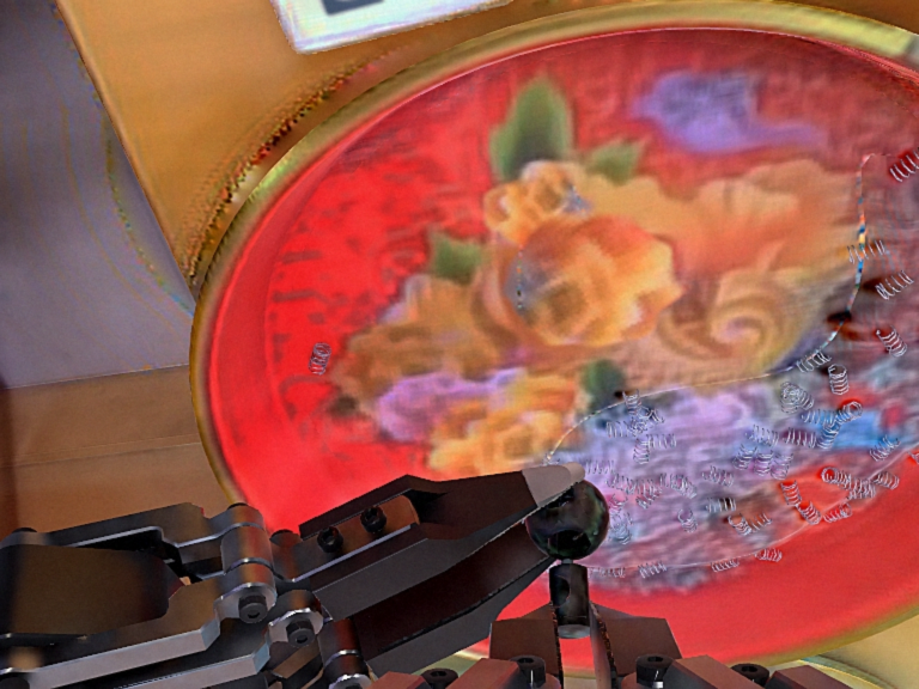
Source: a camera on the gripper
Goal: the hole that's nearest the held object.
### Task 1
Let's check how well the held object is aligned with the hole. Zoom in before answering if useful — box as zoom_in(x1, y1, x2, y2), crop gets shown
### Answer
zoom_in(500, 500, 650, 650)
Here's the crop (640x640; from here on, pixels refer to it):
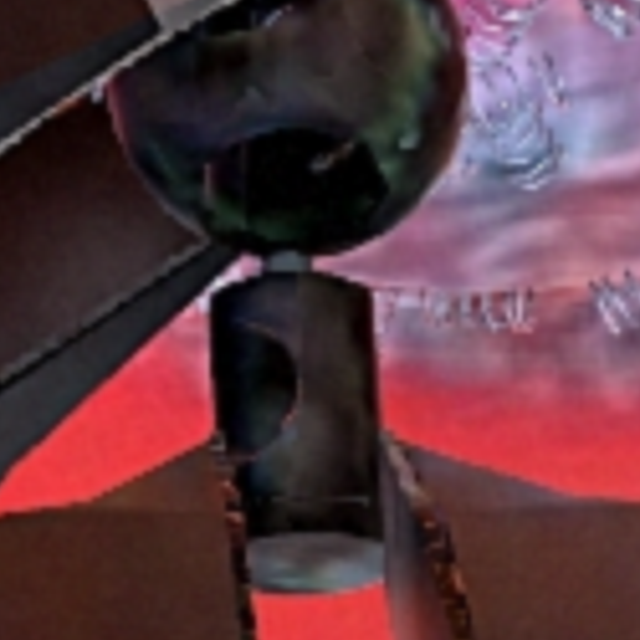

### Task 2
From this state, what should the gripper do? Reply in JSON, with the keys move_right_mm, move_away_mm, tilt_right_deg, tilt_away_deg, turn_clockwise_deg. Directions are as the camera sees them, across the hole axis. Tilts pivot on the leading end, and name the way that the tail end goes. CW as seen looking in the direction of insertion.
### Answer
{"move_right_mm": 0.5, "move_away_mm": -3.4, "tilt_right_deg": 0, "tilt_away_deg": -15, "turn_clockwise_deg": 0}

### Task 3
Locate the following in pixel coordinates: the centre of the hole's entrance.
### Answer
(294,186)

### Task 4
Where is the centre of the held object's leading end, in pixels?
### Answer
(288,261)

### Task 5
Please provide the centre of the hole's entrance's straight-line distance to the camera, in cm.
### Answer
23.4 cm

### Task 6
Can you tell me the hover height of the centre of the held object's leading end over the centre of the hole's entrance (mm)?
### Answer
2 mm

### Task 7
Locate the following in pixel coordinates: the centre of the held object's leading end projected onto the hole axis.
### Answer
(296,218)

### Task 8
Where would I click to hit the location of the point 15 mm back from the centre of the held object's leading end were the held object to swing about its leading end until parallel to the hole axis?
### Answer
(301,520)
